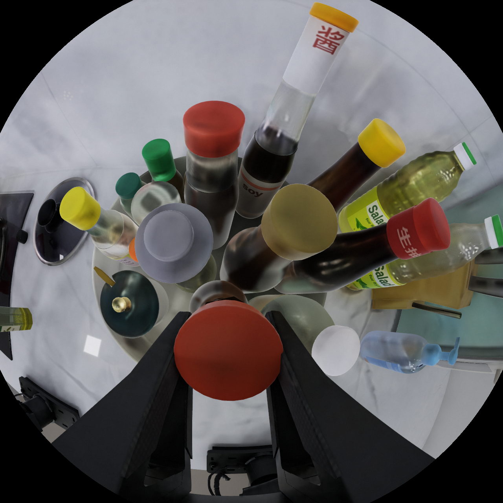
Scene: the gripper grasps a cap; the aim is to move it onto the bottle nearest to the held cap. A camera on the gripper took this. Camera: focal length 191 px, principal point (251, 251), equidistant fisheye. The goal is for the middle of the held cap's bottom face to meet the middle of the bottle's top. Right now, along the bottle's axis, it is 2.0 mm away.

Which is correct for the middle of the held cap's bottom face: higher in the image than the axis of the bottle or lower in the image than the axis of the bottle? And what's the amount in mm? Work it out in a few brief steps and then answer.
Leading end at (228, 342), bottle at (228, 332)
Gap along the axis ≈ 2.0 mm
Pushed straight on, it lands at (228, 341)
Its miss has a component of 8.8 px down in the image
Scale that way ≈ 2.78 px/mm
Offset = 8.8 / 2.78 = 3.2 mm
=> Lower, 3.2 mm
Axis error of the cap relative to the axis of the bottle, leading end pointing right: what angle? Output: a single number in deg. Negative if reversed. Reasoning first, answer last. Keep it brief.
Leading end at (228, 342)
10 mm back along its center line: (229, 354)
If it were straight, that would be at (231, 350)
The difference has a component of 2.3 px left
At about 3.54 px/mm, that's 2.3 / 3.54 = 0.6 mm
Its tail end leans asin(0.6 / 10) = 3° that way, so its leading end points right
=> 3
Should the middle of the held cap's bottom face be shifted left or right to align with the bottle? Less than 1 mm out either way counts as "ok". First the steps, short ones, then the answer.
Leading end at (228, 342), bottle at (228, 332)
Gap along the axis ≈ 2.0 mm
Pushed straight on, it lands at (228, 341)
Its miss has a component of 0.3 px left
Scale that way ≈ 2.92 px/mm
Offset = 0.3 / 2.92 = 0.1 mm
=> ok
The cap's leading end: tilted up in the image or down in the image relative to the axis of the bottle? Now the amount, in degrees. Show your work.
Leading end at (228, 342)
10 mm back along its center line: (229, 354)
If it were straight, that would be at (231, 350)
The difference has a component of 4.0 px down in the image
At about 3.25 px/mm, that's 4.0 / 3.25 = 1.2 mm
Its tail end leans asin(1.2 / 10) = 7° that way, so its leading end points up in the image
=> Up, 7°
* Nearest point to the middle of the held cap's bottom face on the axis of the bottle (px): (228, 333)
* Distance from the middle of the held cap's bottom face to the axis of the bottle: 3.2 mm
